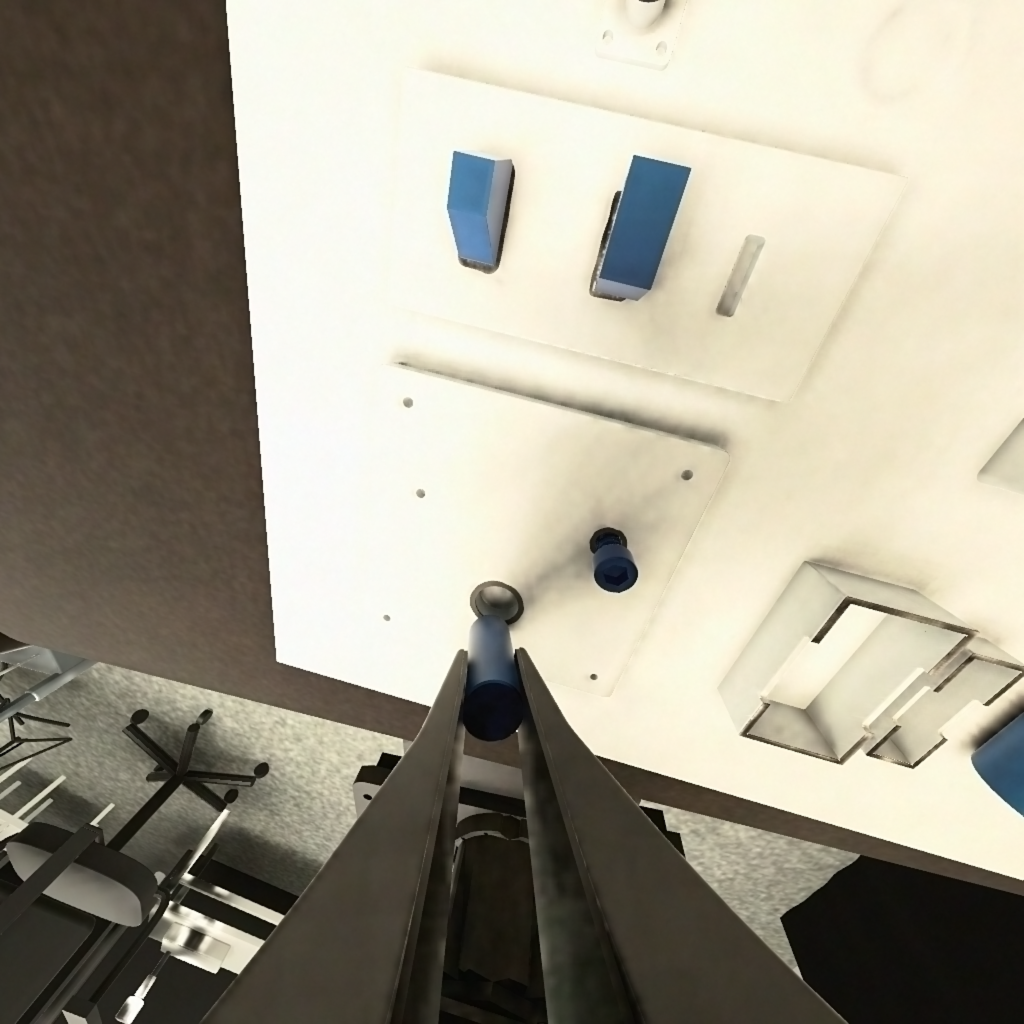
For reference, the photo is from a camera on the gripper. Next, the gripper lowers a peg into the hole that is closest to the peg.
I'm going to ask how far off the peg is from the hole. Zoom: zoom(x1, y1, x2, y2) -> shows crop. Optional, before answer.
zoom(330, 580, 600, 850)
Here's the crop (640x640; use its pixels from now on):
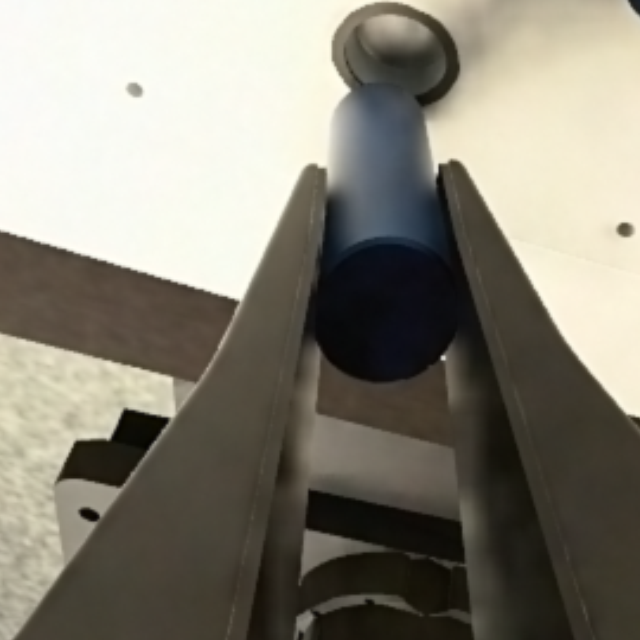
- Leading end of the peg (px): (377, 128)
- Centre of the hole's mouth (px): (395, 58)
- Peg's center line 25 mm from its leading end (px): (381, 199)
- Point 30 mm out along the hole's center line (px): (354, 201)
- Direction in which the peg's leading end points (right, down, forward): [-0.08, -0.04, 1.00]
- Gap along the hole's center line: 0.005 m
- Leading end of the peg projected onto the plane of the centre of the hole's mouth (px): (383, 107)
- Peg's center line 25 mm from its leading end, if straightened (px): (341, 256)
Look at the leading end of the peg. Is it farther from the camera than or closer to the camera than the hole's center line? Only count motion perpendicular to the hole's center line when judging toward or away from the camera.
Farther
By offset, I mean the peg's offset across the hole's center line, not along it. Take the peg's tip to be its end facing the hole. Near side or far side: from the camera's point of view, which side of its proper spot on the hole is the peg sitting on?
Far side
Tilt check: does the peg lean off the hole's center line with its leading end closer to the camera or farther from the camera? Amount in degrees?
23.5 degrees farther
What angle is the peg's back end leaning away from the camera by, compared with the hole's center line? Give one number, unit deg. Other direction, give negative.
-23.5
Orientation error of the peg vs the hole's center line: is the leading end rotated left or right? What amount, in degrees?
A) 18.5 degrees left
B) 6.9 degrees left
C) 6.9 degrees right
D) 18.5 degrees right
B
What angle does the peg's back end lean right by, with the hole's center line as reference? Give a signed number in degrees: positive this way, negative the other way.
+6.9
